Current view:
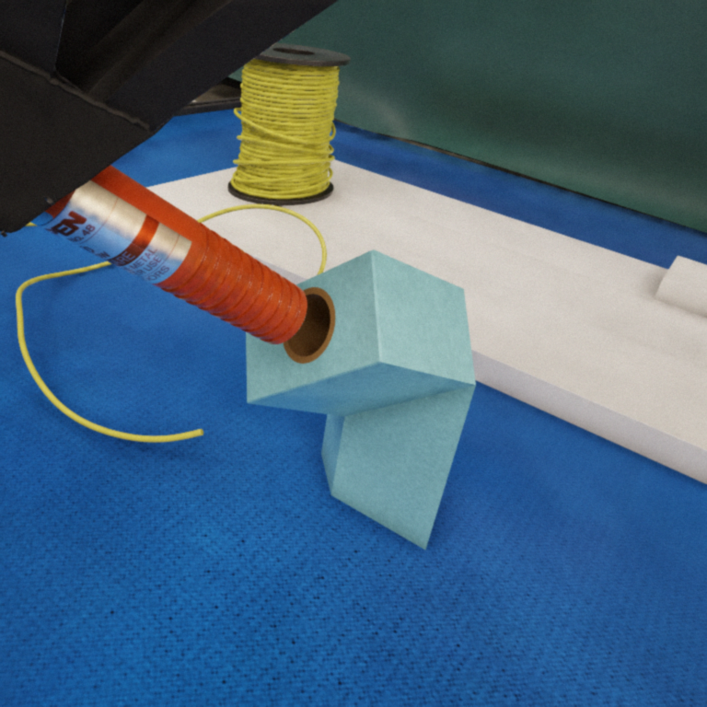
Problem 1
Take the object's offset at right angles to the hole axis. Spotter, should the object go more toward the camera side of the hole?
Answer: No

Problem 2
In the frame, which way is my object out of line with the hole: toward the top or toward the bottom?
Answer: top

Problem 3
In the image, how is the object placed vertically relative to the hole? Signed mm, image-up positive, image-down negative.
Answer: +0.8 mm

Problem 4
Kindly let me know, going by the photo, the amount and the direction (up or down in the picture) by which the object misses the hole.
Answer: Up, 0.8 mm

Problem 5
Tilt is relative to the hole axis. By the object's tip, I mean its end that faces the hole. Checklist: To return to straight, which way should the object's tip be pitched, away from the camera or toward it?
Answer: The tip should be pitched 3.8° toward the camera.

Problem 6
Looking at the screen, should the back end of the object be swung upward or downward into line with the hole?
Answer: downward

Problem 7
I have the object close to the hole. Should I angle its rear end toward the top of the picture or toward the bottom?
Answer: Bottom
